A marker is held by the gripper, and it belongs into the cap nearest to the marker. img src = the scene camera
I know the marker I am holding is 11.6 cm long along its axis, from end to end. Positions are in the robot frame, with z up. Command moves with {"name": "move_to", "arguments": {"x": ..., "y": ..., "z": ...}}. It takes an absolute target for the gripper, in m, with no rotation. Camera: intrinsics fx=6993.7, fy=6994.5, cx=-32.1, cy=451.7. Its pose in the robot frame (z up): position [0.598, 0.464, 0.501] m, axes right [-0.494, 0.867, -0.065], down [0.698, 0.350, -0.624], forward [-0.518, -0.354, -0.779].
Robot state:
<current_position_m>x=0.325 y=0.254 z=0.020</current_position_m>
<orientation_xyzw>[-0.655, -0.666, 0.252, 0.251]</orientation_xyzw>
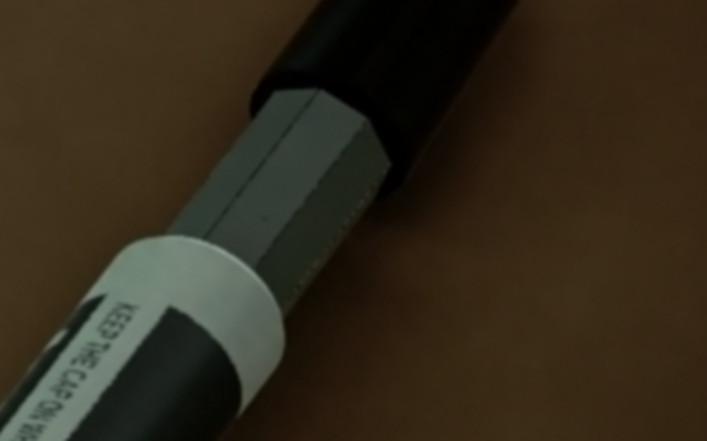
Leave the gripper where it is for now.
{"name": "move_to", "arguments": {"x": 0.325, "y": 0.254, "z": 0.020}}
